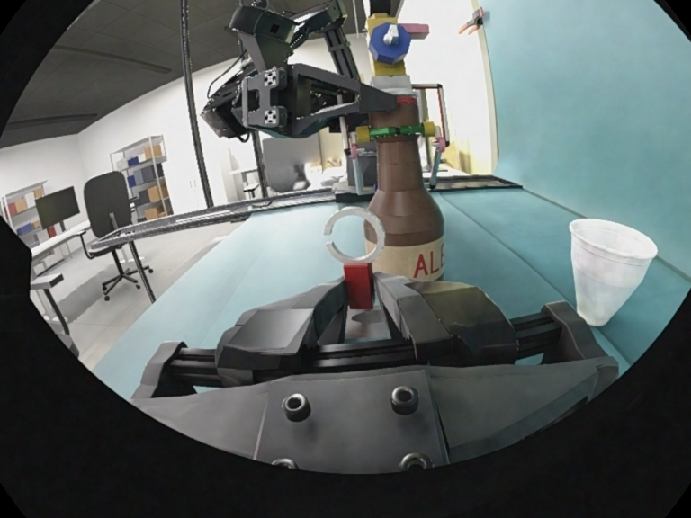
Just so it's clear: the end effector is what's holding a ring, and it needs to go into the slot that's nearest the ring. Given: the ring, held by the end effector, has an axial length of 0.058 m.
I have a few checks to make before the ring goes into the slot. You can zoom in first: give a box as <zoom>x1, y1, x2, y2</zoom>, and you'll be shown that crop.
<zoom>270, 190, 430, 350</zoom>
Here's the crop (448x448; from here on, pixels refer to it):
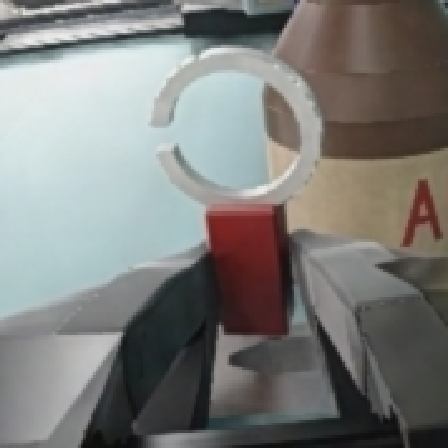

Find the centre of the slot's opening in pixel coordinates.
(300, 353)

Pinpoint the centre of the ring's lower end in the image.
(259, 323)

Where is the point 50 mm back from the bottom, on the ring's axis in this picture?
(229, 91)

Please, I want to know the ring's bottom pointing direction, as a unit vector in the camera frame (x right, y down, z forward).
[0.13, 0.90, 0.42]

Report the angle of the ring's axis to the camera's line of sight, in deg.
55°

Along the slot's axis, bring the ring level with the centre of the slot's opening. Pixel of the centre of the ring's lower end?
(260, 334)

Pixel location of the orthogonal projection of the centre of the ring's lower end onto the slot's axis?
(299, 342)

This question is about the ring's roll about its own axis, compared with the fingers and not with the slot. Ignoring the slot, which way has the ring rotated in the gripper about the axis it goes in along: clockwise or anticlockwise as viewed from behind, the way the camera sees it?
clockwise

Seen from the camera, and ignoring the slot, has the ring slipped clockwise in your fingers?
Yes

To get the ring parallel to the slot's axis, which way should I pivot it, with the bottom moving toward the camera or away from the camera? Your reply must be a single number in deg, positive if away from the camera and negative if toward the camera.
-1

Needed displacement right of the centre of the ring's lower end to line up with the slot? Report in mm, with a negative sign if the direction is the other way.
8

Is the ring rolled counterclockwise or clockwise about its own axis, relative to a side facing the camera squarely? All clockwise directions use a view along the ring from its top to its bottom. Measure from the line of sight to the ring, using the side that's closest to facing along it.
Clockwise

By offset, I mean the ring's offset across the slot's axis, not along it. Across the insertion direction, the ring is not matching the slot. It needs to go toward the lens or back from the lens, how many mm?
Toward the lens, 8 mm.
